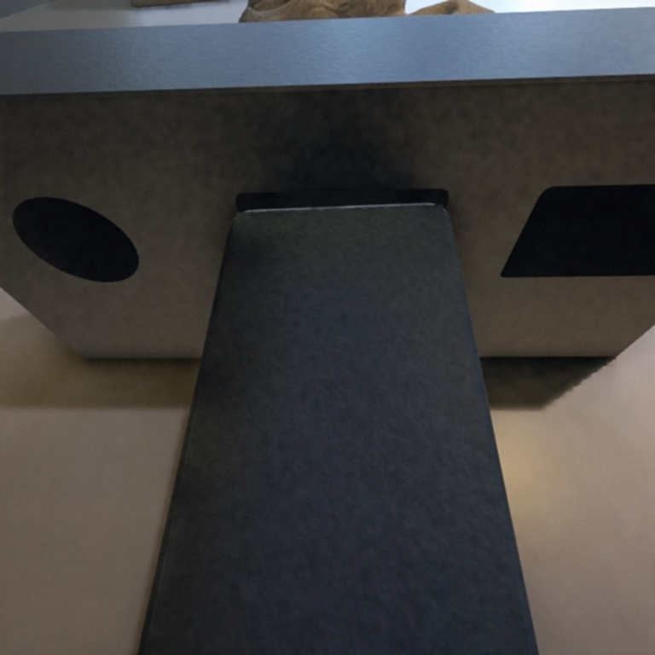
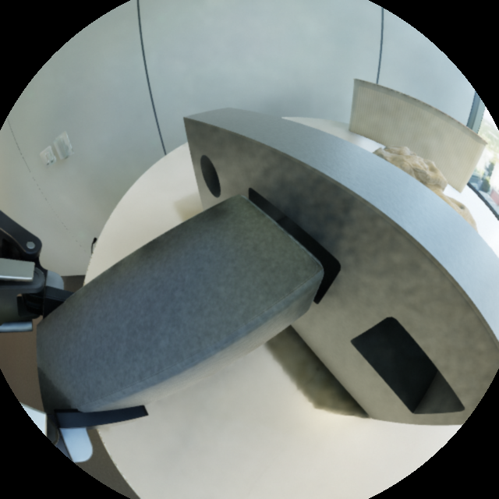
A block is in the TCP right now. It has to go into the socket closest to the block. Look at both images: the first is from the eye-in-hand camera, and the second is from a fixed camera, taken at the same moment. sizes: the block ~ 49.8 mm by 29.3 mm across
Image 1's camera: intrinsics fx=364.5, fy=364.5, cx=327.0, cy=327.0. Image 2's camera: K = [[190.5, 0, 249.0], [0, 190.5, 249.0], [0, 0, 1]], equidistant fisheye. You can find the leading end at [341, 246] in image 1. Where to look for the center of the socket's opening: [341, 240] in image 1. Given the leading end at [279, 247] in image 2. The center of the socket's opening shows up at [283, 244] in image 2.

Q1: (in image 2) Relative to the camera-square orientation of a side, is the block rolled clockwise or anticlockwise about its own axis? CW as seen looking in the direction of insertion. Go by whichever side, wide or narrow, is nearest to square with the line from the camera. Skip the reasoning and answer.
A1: anticlockwise

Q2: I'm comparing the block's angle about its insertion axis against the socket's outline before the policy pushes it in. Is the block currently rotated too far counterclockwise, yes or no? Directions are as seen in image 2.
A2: Yes.

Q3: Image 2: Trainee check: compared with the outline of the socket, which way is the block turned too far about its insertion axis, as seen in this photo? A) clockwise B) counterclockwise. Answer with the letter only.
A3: B

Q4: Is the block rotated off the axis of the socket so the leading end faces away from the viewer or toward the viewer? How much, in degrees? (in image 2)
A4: 5 deg toward

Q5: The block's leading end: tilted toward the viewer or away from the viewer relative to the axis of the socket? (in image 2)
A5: toward

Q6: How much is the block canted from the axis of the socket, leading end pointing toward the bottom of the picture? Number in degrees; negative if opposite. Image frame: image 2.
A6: -2

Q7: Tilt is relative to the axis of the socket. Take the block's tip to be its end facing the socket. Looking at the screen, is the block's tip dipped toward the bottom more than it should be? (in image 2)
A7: No

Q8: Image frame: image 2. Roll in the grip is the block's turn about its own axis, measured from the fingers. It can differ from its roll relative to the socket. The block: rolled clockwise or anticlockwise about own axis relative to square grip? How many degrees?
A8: 2 deg anticlockwise

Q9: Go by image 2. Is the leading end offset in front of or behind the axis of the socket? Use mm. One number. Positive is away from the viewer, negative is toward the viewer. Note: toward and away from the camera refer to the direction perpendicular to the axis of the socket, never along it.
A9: -0.1
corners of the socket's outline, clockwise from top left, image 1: [232, 193], [451, 188], [427, 278], [257, 280]
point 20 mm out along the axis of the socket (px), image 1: [341, 299]
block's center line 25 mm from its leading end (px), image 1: [340, 329]
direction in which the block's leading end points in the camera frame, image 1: [0.02, -0.86, 0.50]
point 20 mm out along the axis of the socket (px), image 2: [242, 268]
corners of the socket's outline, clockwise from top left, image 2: [248, 185], [343, 265], [317, 305], [250, 233]
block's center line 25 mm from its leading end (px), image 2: [226, 280]
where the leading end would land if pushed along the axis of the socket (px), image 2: [284, 244]
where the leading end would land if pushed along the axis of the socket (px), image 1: [341, 240]

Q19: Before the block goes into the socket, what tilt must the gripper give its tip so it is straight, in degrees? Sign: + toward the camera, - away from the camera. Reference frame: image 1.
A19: -5°

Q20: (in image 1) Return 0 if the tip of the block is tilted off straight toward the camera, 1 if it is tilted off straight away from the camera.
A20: 0
